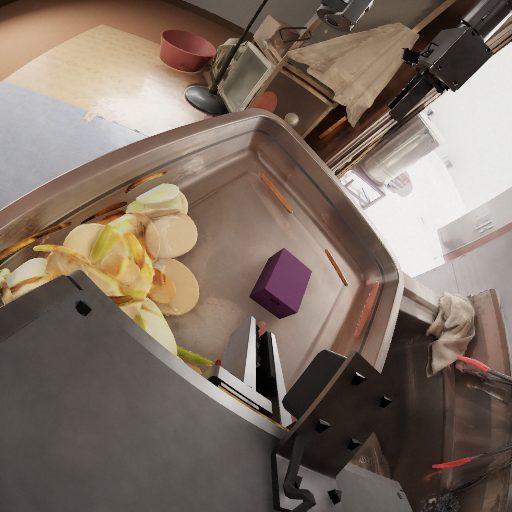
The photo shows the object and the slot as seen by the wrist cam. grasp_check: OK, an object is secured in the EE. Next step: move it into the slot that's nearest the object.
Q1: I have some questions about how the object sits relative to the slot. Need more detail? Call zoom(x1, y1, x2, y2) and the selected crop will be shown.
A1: zoom(220, 260, 320, 360)
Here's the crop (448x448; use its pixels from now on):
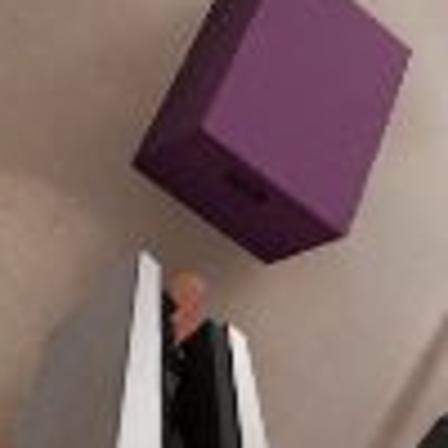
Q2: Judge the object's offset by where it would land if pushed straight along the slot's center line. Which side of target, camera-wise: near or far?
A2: Near.
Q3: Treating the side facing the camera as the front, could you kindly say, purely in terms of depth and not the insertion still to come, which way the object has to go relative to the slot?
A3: Toward the back
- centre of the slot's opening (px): [244, 187]
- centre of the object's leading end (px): [196, 276]
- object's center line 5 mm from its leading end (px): [182, 302]
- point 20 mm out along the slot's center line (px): [202, 283]
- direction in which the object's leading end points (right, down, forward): [0.43, -0.66, 0.61]
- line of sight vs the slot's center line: 59°
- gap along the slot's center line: 2.18 cm
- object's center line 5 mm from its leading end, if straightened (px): [184, 302]
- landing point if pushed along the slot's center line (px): [243, 169]
